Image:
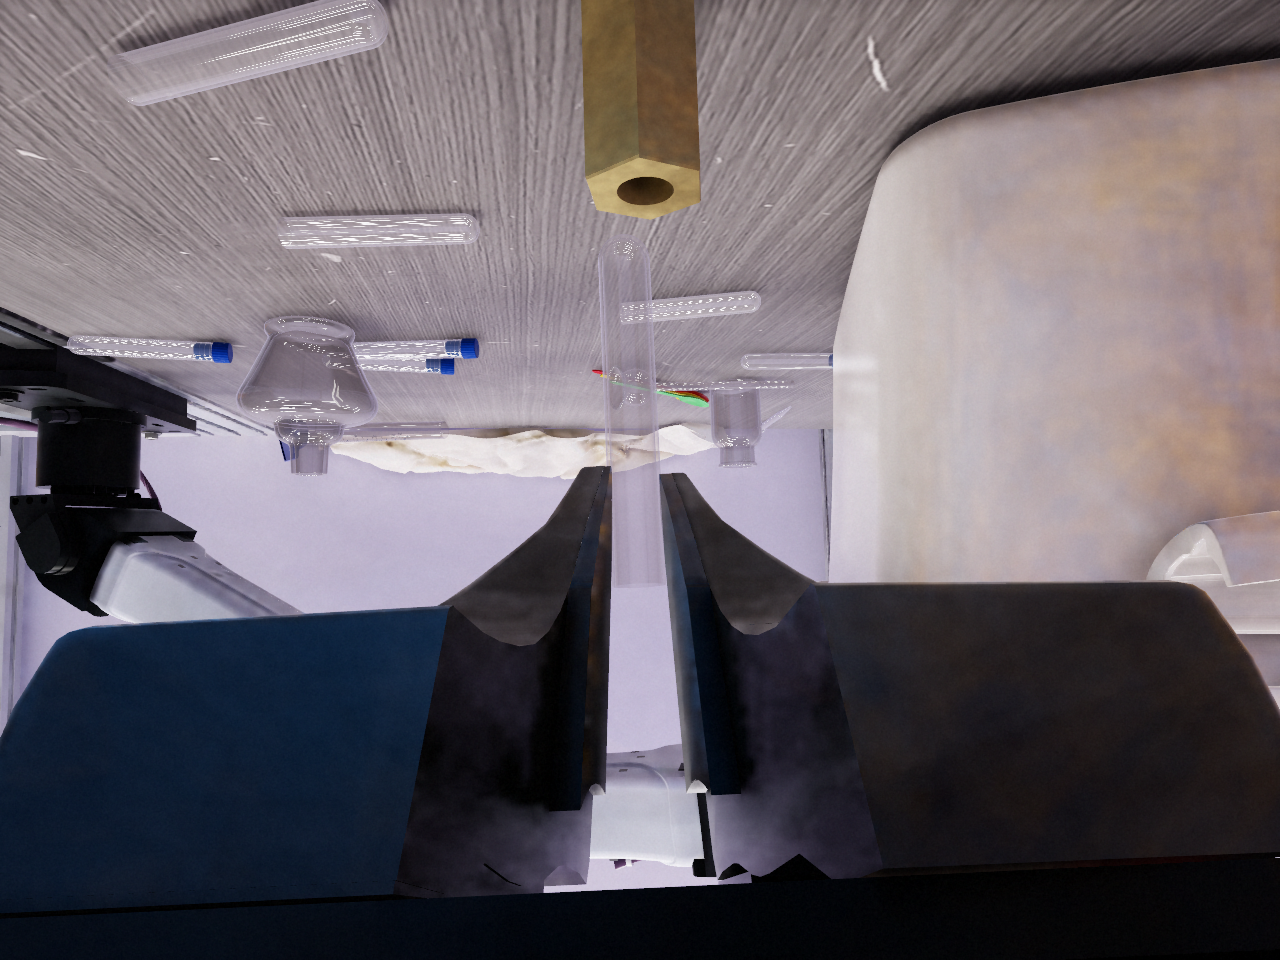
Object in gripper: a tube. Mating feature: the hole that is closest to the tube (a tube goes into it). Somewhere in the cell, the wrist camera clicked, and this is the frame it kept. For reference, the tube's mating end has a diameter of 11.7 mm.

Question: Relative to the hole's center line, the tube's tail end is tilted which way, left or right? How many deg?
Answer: Right, 1°

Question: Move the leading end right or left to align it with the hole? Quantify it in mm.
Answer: Right, 5.3 mm

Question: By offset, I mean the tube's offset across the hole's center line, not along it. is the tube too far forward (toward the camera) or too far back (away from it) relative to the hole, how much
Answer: too far back, 3.8 mm

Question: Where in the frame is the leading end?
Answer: [622, 236]

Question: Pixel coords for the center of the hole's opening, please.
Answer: [645, 191]

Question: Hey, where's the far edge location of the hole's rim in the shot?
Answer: [645, 205]

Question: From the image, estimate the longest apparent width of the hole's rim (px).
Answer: 57 px

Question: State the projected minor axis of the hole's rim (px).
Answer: 28 px

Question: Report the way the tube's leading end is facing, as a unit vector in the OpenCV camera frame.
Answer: [-0.05, -1.00, 0.07]

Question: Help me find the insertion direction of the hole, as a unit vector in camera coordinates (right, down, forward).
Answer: [-0.03, -1.00, 0.08]

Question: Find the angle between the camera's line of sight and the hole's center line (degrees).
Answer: 63°

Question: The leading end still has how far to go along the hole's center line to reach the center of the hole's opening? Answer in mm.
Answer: 8.4 mm

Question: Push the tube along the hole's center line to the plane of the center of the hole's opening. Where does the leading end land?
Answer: [621, 200]

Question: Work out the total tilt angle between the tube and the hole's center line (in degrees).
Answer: 1°
